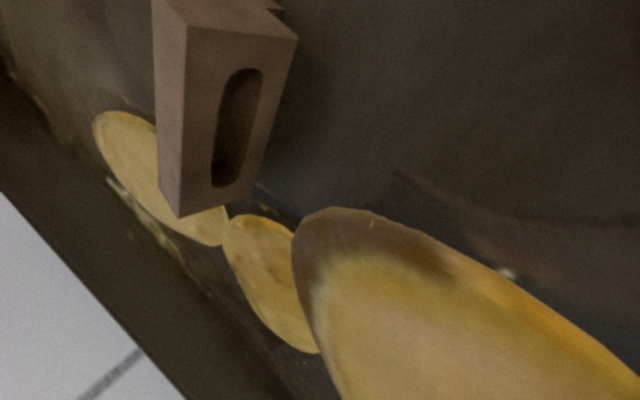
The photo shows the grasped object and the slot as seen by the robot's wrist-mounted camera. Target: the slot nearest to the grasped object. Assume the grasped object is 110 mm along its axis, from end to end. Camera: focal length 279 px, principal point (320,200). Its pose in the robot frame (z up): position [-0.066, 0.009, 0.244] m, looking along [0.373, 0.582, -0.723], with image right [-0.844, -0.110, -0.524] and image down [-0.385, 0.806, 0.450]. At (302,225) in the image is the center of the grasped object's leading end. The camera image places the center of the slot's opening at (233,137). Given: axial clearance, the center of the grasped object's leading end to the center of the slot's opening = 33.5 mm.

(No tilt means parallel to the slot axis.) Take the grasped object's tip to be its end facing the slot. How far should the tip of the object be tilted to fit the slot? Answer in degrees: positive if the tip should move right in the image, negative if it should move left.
-2°

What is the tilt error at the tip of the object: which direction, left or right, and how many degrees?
Right, 2°

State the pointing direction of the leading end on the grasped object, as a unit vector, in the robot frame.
[0.91, -0.29, -0.29]

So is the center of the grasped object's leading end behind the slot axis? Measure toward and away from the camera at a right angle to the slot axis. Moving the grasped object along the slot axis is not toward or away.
yes

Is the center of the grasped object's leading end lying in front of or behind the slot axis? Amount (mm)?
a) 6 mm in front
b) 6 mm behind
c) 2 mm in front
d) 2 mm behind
b

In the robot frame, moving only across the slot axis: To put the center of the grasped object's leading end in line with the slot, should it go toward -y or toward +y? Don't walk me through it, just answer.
-y

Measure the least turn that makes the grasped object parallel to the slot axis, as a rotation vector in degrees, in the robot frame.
[-1, -2, 0]

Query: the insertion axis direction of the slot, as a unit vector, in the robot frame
[0.92, -0.29, -0.25]

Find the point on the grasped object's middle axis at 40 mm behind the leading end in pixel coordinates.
(402,360)

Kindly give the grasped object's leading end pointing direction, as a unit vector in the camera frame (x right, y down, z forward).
[-0.58, -0.72, 0.38]

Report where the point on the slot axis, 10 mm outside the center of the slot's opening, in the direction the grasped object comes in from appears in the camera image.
(250,159)

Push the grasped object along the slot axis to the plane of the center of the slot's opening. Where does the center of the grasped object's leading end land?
(240,147)
